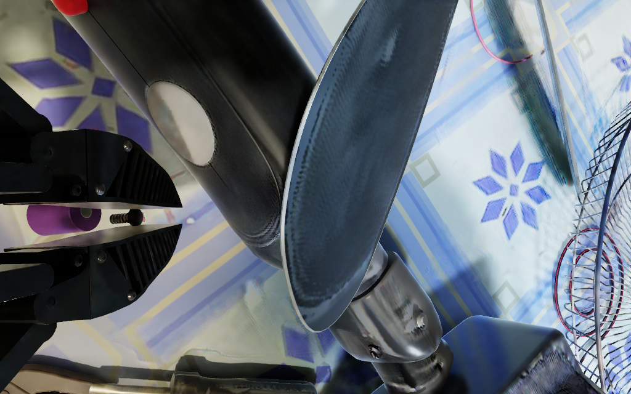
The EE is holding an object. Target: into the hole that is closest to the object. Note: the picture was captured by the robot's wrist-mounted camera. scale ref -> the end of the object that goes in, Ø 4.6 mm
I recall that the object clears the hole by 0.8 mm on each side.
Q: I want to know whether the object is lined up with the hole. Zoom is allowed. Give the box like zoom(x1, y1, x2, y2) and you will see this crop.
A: zoom(60, 190, 160, 290)
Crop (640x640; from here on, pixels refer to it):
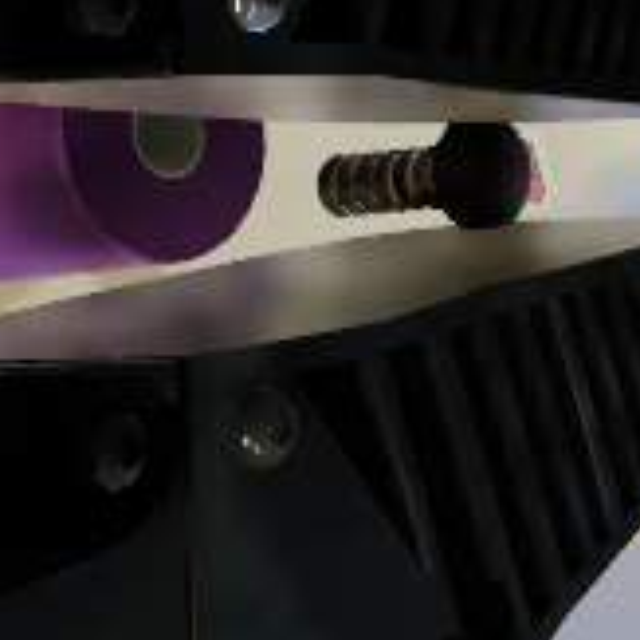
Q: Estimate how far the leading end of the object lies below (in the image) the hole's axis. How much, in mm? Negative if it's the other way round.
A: 5
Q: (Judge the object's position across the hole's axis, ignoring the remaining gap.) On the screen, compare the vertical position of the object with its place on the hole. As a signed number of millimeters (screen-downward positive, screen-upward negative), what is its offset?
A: +5 mm
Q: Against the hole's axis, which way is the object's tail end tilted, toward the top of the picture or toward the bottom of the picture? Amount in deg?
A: 1 degree down
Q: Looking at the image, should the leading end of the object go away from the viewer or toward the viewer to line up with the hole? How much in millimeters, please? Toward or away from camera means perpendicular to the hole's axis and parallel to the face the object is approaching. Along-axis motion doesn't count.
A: 0 mm
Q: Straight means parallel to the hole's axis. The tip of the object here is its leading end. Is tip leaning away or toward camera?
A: away
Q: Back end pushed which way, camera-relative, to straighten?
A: Away from the camera.
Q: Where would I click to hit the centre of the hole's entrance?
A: (169, 131)
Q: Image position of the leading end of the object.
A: (318, 188)
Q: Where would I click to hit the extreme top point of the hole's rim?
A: (163, 89)
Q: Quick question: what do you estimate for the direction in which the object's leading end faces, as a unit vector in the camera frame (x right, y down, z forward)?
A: [-0.96, 0.09, 0.28]
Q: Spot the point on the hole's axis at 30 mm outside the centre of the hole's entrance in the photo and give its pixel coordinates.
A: (529, 87)
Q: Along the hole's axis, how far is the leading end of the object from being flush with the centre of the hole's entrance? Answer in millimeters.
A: 12 mm
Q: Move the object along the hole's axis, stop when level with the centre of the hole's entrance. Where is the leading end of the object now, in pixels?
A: (173, 205)
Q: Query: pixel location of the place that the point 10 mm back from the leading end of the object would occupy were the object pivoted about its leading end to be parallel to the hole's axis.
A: (439, 174)
